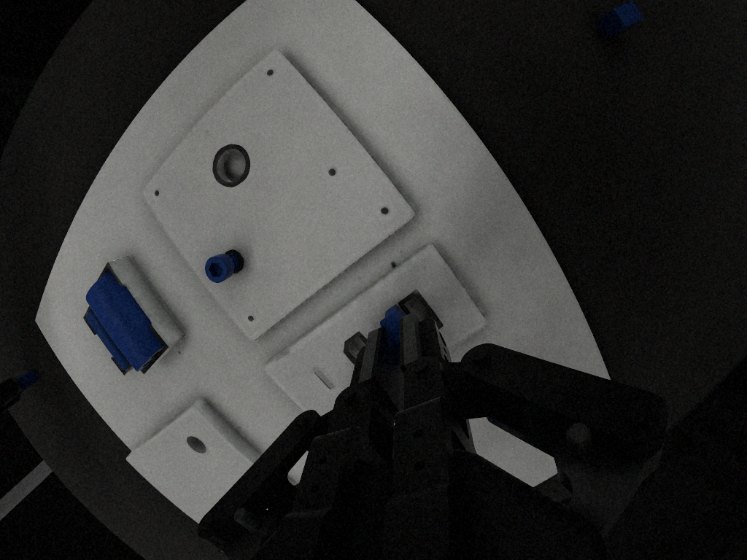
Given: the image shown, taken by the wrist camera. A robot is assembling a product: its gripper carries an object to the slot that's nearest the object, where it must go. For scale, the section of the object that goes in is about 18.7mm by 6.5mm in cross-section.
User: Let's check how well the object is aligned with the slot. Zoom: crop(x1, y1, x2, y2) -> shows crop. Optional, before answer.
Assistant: crop(330, 260, 450, 380)
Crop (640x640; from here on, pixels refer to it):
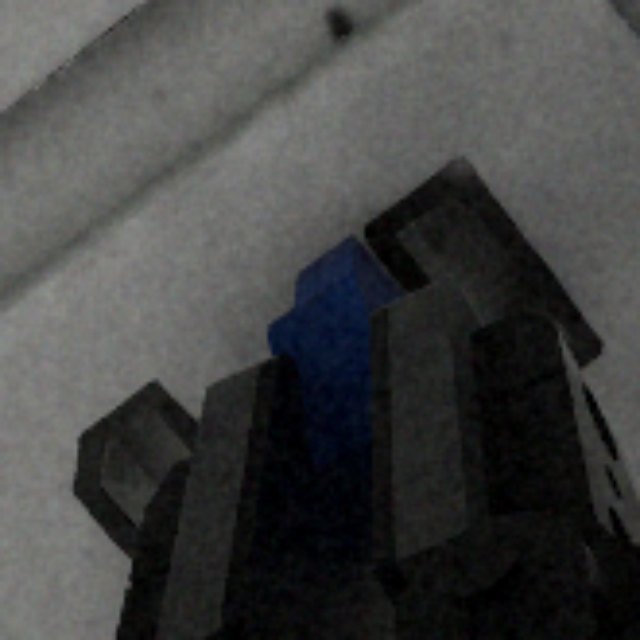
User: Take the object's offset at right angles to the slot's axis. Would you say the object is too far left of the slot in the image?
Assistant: Yes
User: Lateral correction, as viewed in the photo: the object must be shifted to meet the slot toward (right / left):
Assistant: Right
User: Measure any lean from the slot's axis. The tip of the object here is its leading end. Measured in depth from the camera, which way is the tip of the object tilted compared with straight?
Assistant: Toward the camera
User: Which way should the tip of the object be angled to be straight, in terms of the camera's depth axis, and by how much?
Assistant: Away from the camera, 6°
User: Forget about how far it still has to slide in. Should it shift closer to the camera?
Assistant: Yes
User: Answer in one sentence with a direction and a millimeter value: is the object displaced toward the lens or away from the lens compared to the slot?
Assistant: It is displaced 0.9 mm away from the lens.
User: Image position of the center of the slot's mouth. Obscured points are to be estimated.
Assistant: [486, 291]
